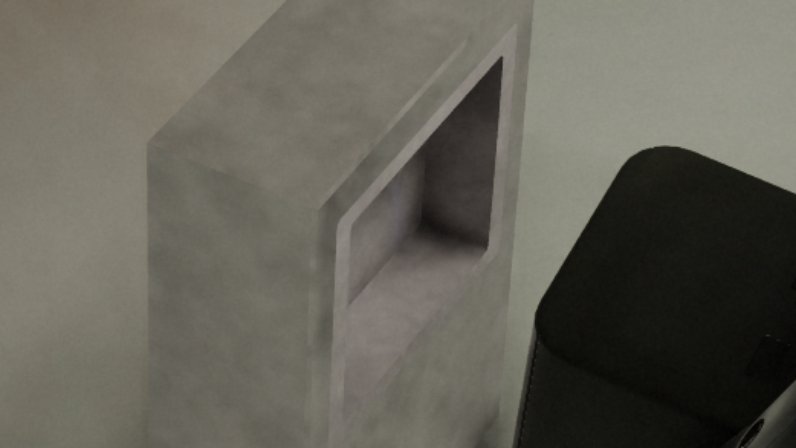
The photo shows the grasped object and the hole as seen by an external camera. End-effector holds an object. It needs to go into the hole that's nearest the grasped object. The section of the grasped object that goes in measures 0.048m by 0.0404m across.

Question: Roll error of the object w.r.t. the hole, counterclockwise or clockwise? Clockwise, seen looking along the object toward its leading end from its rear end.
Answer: Counterclockwise
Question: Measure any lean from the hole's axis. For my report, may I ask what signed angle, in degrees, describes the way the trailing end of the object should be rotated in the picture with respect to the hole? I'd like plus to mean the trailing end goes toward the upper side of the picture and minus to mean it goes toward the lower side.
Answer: +2°
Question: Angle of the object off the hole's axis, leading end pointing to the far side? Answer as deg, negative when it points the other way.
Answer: -6
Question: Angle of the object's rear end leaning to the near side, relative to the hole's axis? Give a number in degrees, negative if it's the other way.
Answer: -6
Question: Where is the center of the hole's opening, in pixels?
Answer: (423, 237)
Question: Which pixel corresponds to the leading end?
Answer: (566, 310)
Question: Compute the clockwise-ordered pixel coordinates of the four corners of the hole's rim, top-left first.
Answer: (504, 51), (488, 248), (341, 425), (350, 225)
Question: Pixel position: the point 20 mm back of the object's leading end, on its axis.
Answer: (683, 361)
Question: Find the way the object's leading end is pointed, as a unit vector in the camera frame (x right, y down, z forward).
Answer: [-0.89, -0.38, 0.26]
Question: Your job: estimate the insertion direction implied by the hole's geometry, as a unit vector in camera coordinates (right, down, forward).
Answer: [-0.87, -0.34, 0.37]
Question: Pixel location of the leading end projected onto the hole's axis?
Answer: (572, 296)
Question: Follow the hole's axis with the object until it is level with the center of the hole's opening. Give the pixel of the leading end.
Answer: (416, 250)
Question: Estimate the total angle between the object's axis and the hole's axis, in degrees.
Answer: 7
